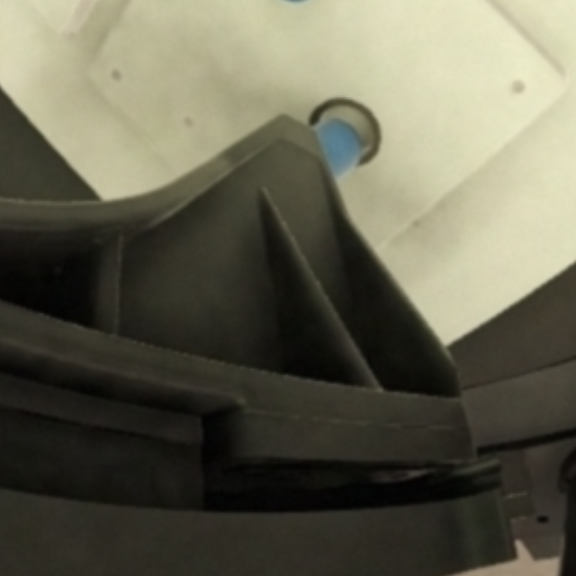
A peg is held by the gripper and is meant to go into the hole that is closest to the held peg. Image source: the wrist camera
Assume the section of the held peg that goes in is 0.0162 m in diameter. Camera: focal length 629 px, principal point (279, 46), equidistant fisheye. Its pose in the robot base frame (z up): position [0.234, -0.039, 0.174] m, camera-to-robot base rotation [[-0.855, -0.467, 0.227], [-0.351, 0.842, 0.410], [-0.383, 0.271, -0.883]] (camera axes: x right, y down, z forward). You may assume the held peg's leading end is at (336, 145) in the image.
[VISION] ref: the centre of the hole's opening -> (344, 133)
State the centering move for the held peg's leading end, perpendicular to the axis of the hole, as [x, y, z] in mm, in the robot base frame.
[-0.1, -1.9, 0.0]
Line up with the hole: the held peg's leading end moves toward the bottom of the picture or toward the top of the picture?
Up
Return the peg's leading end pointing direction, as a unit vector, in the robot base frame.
[-0.14, 0.09, -0.99]
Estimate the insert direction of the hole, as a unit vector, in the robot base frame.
[0.00, 0.00, -1.00]
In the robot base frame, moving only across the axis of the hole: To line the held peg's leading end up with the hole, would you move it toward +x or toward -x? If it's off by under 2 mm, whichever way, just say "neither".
neither
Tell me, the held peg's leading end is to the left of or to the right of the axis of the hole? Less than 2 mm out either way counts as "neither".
neither
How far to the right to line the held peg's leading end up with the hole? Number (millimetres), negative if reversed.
1
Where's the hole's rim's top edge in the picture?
(345, 105)
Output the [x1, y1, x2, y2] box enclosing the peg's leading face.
[310, 118, 362, 172]
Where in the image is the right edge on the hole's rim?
(373, 138)
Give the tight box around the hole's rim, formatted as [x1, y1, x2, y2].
[316, 105, 373, 160]
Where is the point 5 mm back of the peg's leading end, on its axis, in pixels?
(329, 150)
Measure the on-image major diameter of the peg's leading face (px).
57
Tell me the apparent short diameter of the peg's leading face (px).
50
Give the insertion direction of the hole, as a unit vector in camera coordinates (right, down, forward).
[0.38, -0.27, 0.88]
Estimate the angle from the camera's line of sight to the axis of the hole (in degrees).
29
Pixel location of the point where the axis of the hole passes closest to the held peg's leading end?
(339, 140)
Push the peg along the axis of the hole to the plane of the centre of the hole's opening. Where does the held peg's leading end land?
(341, 138)
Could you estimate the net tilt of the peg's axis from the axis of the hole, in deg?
10
